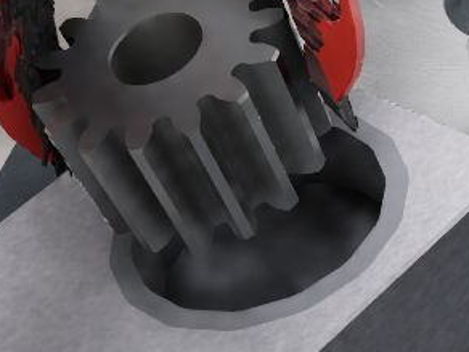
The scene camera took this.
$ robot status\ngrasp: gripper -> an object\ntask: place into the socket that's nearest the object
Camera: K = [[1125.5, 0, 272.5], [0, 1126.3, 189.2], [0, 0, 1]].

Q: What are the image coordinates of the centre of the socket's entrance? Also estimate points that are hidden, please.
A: (255, 209)

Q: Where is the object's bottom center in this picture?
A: (212, 154)

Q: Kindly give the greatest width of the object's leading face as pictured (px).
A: 248

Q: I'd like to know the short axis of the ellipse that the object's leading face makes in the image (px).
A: 171

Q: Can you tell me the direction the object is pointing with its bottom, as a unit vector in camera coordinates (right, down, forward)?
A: [0.31, 0.62, 0.73]

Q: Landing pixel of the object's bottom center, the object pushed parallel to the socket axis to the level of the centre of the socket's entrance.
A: (224, 181)

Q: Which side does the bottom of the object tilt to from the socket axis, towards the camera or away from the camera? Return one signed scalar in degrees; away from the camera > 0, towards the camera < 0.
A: 7.3

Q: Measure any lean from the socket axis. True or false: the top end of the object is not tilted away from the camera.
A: True

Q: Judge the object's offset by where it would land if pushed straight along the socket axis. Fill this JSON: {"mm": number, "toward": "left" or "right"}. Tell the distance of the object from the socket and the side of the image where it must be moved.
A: {"mm": 2.9, "toward": "right"}

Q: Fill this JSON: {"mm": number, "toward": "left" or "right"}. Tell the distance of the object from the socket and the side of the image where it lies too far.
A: {"mm": 2.9, "toward": "left"}

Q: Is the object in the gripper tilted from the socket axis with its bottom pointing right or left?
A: right

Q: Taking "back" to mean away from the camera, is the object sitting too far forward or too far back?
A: too far back

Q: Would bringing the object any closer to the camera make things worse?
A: No
